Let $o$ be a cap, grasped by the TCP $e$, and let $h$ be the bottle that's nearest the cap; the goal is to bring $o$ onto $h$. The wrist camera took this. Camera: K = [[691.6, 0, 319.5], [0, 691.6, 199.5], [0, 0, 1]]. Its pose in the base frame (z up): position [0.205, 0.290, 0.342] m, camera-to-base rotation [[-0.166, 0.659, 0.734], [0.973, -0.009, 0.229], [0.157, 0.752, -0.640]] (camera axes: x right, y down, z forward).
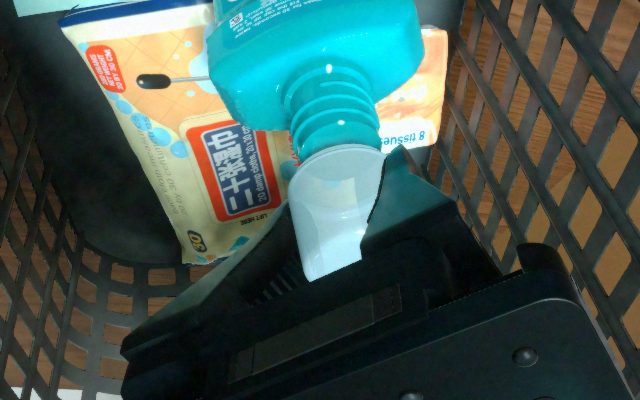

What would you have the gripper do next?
Swing the cap's tail end 3° toward the viewer, pivoting on its leading end. Move the cap 1.6 mm to the right. Then guide it straight on.
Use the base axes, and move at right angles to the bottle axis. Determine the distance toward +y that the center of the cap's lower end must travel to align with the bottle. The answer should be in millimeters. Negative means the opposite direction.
1.4
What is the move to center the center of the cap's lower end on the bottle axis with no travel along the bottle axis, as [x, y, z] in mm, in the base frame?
[-0.7, 1.4, 0.0]
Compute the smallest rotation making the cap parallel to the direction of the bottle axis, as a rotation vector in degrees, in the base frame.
[1, -3, 0]
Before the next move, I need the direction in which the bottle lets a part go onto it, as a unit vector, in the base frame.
[0.00, 0.00, -1.00]
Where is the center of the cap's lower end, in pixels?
(341, 177)
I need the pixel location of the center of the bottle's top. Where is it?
(341, 154)
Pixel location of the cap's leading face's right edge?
(389, 165)
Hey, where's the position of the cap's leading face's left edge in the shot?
(293, 189)
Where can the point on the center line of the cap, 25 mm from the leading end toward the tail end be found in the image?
(358, 245)
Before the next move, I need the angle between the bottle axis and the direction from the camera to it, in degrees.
47°
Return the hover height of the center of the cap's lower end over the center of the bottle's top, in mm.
9.0 mm
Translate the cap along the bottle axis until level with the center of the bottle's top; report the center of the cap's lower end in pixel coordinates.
(336, 156)
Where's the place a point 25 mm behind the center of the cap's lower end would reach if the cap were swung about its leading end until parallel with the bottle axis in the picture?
(357, 242)
